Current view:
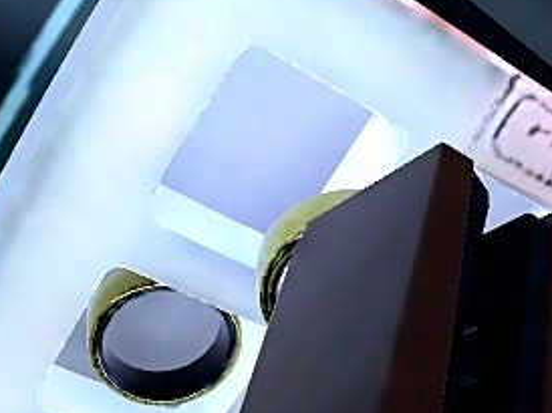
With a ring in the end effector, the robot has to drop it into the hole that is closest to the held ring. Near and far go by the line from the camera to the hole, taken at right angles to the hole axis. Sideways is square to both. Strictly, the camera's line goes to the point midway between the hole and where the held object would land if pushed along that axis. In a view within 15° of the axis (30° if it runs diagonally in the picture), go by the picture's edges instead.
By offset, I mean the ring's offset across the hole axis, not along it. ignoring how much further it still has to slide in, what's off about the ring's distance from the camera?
it's too far
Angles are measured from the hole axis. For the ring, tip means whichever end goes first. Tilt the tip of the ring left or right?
Left
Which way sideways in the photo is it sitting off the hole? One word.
right
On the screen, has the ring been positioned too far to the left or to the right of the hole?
It has been positioned too far to the right.
